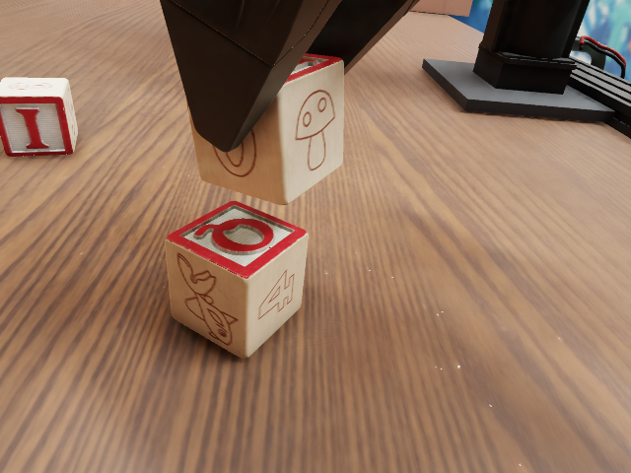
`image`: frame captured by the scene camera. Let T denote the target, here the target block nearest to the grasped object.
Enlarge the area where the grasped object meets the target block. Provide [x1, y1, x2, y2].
[40, 30, 410, 400]
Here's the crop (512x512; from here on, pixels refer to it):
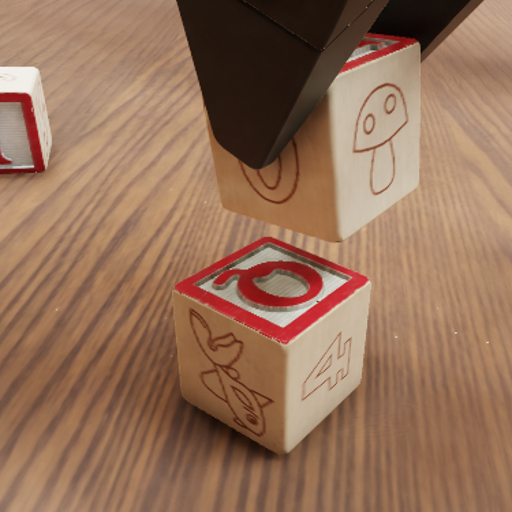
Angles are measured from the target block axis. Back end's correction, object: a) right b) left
a
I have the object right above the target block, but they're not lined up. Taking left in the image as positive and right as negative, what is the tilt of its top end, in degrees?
7°
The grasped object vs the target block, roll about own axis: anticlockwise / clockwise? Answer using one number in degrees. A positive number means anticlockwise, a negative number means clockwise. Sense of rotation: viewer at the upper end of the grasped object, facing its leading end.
-1
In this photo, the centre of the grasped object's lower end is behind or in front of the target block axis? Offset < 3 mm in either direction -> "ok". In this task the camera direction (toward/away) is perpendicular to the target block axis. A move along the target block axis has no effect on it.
behind
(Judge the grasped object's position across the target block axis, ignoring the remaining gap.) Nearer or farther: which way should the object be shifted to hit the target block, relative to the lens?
Nearer
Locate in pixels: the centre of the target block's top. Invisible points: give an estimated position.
[275, 282]
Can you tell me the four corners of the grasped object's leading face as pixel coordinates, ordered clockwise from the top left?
[218, 209], [310, 159], [421, 186], [338, 246]
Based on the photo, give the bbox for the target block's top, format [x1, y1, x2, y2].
[167, 232, 375, 346]
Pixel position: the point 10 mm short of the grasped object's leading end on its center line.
[319, 151]
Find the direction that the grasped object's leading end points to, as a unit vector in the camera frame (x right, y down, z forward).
[0.02, 0.83, 0.55]
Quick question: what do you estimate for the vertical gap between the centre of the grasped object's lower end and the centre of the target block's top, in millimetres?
16
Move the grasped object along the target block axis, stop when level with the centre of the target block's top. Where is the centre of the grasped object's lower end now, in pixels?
[319, 262]
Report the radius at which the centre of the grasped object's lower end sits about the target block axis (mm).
12
